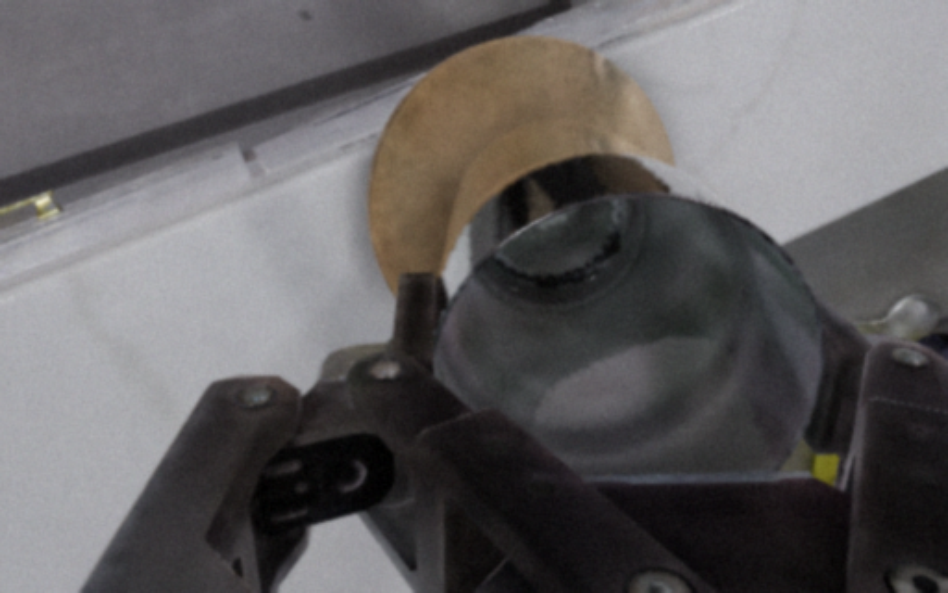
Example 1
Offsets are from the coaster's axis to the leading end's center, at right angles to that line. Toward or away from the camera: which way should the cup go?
Toward the camera
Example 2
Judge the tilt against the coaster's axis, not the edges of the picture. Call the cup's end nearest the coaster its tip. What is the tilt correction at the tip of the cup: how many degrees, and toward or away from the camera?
11° toward the camera
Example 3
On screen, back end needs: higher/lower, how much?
Higher, 13°
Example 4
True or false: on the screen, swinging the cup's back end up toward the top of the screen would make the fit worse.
False
